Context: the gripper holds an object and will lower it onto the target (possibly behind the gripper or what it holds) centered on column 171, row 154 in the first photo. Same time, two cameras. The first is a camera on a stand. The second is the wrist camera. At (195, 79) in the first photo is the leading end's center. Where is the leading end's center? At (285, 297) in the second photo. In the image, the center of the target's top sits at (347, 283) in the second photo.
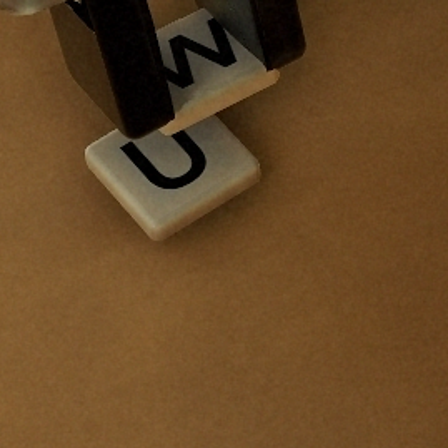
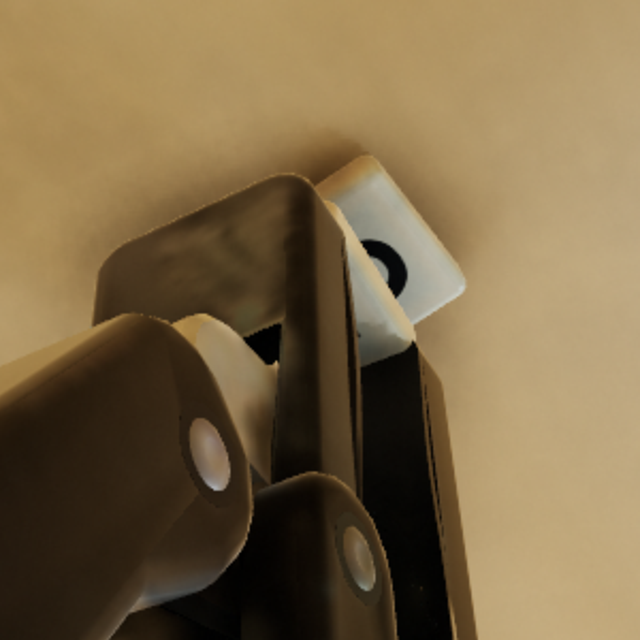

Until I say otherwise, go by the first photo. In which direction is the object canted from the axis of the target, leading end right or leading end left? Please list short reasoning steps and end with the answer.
Leading end at (195, 79)
10 mm back along its center line: (180, 23)
If it were straight, that would be at (189, 33)
The difference has a component of 7.6 px left
At about 7.23 px/mm, that's 7.6 / 7.23 = 1.1 mm
Its back end leans asin(1.1 / 10) = 6° that way, so its leading end points right
So: Right

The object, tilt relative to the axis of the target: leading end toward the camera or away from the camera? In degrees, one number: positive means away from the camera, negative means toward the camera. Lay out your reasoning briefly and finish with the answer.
If it were straight, the object would be seen about 40° from end-on
It's seen about 53° from end-on
Its back end leans 53 - 40 = 13° away from the camera, so its leading end points toward the camera
So: -13

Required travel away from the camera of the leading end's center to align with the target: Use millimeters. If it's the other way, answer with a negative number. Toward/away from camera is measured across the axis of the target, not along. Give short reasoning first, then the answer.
The first photo: leading end at (195, 79), target at (171, 154)
The second photo: leading end at (285, 297), target at (347, 283)
Let g be the gap along the axis, d the offset away from the first photo's camera, and s the offset to the right in the first photo
s ≈ 4.9 mm
In the first photo it looks 10.0 mm out along the axis: 0.62 g + 0.79 d - 0.01 s = 10.0
In the second photo it looks -5.8 mm across the axis (right is positive): -0.97 d + 0.22 s = -5.8
Solving: g = 7.2 mm, d = 7.1 mm
So: -7.1

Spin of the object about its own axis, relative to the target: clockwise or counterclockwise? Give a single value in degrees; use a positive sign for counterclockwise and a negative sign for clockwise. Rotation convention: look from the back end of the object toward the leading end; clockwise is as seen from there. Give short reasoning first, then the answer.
Across its leading end, its midline runs from (137, 108) to (253, 50)
Matched to the target, that would run from (140, 111) to (250, 47)
So it's rolled about 6° clockwise
So: -6
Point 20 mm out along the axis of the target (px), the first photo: (157, 64)
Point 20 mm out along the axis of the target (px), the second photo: (395, 408)
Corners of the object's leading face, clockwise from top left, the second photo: (148, 261), (331, 190), (420, 331), (245, 391)
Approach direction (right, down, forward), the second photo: [-0.15, -0.56, 0.82]
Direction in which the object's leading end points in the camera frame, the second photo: [0.06, -0.67, 0.74]
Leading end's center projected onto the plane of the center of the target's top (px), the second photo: (272, 255)
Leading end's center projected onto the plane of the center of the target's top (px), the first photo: (199, 111)
